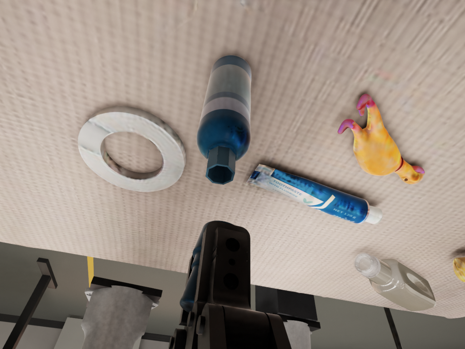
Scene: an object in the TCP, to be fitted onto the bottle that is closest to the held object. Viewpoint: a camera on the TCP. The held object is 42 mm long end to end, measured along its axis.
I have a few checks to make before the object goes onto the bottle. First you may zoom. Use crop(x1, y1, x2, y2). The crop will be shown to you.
crop(160, 130, 300, 270)
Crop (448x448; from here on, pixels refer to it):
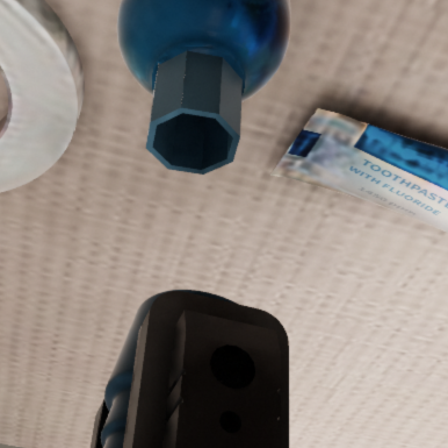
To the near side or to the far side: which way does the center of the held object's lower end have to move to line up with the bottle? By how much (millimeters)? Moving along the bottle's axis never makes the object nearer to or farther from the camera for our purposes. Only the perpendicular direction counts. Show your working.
Leading end at (203, 331), bottle at (191, 142)
Gap along the axis ≈ 37.2 mm
Pushed straight on, it lands at (216, 171)
Its miss has a component of 26.0 px to the far side
Scale that way ≈ 3.37 px/mm
Offset = 26.0 / 3.37 = 7.7 mm
Answer: Near side, 7.7 mm
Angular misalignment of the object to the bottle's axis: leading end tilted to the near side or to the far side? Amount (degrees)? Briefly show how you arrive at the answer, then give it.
Leading end at (203, 331)
10 mm back along its center line: (188, 380)
If it were straight, that would be at (199, 384)
The difference has a component of 1.9 px to the near side
At about 2.93 px/mm, that's 1.9 / 2.93 = 0.6 mm
Its rear end leans asin(0.6 / 10) = 3° that way, so its leading end points to the far side
Answer: Far side, 3°
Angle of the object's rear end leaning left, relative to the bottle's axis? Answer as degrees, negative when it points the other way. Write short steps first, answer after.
Leading end at (203, 331)
10 mm back along its center line: (188, 380)
If it were straight, that would be at (199, 384)
The difference has a component of 12.2 px left
At about 6.05 px/mm, that's 12.2 / 6.05 = 2.0 mm
Its rear end leans asin(2.0 / 10) = 12° that way, so its leading end points right
Answer: 12
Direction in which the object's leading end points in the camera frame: [0.24, -0.65, 0.73]
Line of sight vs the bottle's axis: 47°
